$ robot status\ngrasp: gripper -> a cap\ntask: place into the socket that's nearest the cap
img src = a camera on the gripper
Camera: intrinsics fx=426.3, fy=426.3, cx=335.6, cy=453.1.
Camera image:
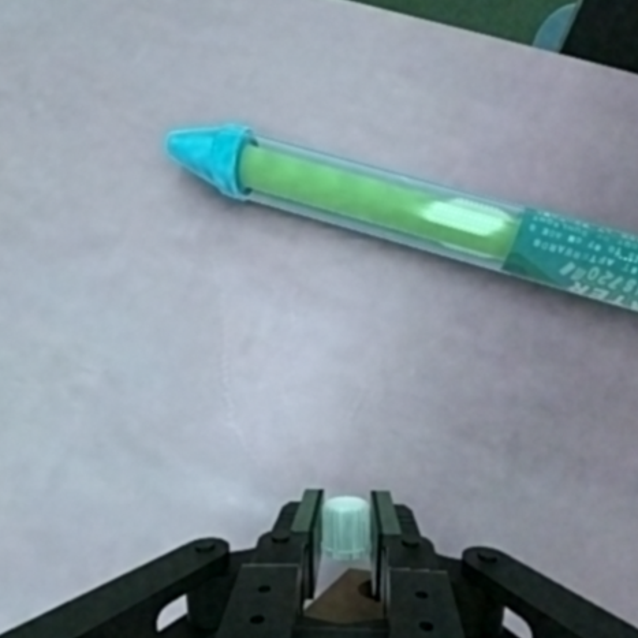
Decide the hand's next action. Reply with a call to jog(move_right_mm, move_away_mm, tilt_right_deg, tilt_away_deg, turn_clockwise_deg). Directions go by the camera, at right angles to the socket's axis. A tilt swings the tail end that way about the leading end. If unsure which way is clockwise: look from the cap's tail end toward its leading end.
jog(12.2, 3.3, -2, 4, 0)

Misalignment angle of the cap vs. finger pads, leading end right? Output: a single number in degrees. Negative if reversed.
+2

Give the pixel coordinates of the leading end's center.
(346,549)

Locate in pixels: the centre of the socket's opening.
(383,588)

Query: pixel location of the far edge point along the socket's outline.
(381,578)

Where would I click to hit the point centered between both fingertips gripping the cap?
(346,522)

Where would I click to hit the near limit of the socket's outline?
(384,600)

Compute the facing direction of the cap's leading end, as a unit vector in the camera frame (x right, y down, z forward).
[0.02, 0.98, 0.18]

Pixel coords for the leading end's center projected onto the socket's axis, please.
(381,545)

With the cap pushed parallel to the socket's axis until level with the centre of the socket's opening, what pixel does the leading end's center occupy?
(348,593)
